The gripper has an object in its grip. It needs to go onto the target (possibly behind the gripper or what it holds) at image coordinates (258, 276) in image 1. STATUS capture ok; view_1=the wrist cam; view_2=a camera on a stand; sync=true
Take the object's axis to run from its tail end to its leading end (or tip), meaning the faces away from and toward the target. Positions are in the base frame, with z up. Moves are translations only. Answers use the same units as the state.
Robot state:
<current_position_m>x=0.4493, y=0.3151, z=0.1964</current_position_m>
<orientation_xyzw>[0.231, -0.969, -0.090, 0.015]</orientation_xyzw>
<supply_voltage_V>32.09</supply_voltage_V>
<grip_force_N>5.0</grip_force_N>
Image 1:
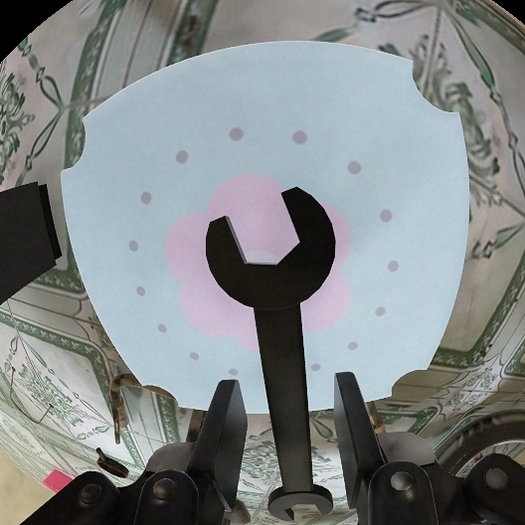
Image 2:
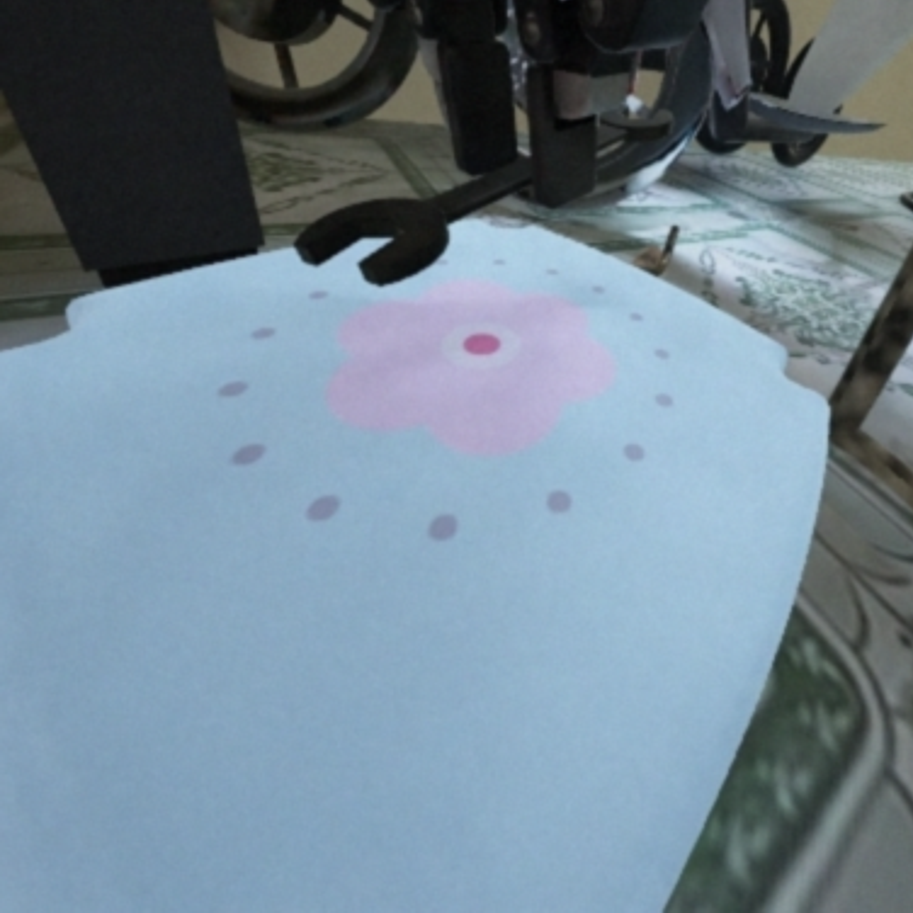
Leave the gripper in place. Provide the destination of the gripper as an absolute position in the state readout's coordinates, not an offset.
x=0.4493, y=0.3151, z=0.1964
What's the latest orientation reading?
[0.231, -0.969, -0.090, 0.015]
